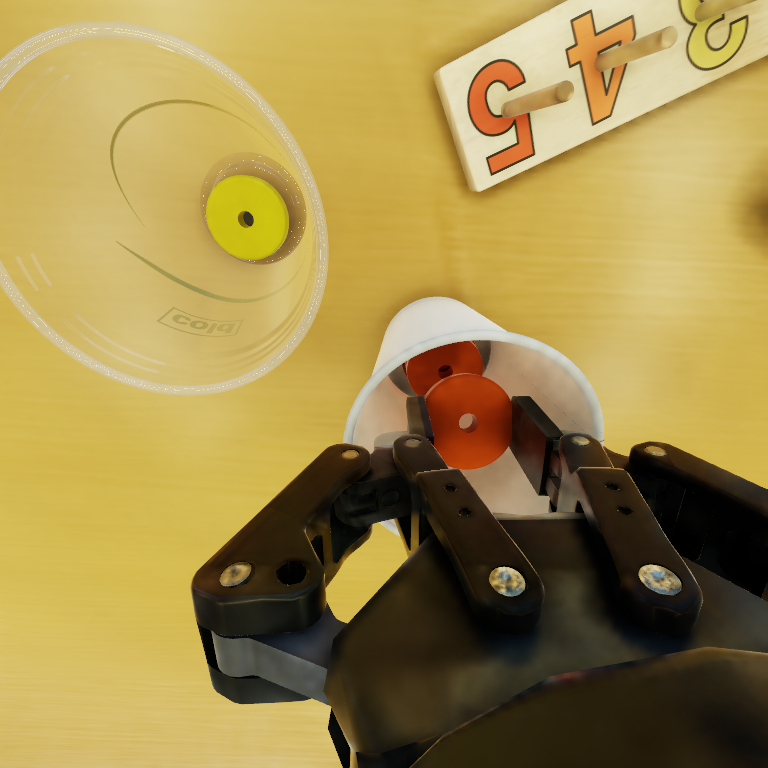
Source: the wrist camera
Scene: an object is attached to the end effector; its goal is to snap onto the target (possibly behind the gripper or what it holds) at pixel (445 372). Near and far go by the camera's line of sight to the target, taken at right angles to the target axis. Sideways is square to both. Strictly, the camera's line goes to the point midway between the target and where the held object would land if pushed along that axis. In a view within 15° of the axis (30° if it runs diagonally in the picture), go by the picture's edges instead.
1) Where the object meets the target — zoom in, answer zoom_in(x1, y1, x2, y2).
zoom_in(390, 270, 610, 490)
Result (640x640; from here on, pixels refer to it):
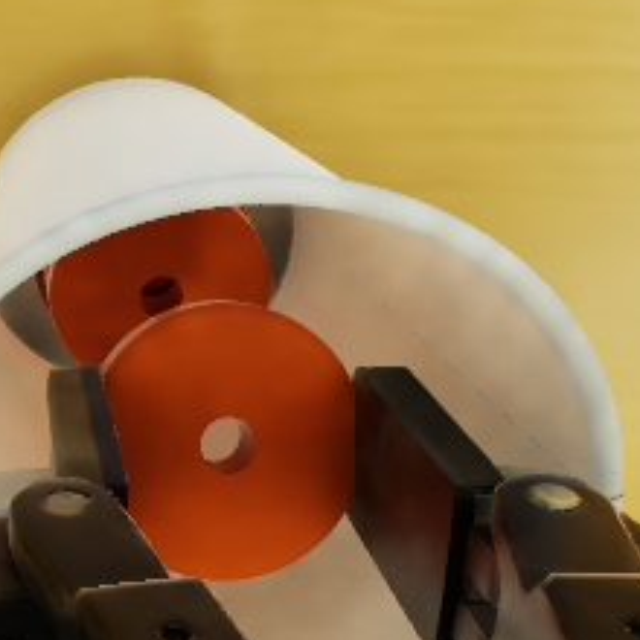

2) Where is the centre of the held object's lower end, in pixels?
(213, 434)

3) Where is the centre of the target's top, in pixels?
(161, 297)

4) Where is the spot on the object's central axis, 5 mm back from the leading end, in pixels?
(221, 440)

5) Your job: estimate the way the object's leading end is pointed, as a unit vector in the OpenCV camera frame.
[-0.03, -0.07, 1.00]

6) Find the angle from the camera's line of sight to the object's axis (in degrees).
15

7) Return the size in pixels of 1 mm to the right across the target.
5.9

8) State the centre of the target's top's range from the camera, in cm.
21.4 cm

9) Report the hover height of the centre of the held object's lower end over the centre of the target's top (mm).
41.4

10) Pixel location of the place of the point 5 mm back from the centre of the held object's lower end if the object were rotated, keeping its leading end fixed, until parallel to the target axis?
(220, 452)

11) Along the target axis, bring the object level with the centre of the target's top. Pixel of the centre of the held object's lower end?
(169, 315)

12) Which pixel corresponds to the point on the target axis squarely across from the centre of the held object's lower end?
(204, 413)

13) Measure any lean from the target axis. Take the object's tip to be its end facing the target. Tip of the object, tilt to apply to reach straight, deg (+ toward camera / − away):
19°

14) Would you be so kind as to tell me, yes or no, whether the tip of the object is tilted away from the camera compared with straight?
Yes

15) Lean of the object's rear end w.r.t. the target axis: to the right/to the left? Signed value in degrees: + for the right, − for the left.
+9

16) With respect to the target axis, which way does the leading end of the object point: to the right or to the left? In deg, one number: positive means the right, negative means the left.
-9

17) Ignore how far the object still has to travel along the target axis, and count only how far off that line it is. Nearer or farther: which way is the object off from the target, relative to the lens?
Farther

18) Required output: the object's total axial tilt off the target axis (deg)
21
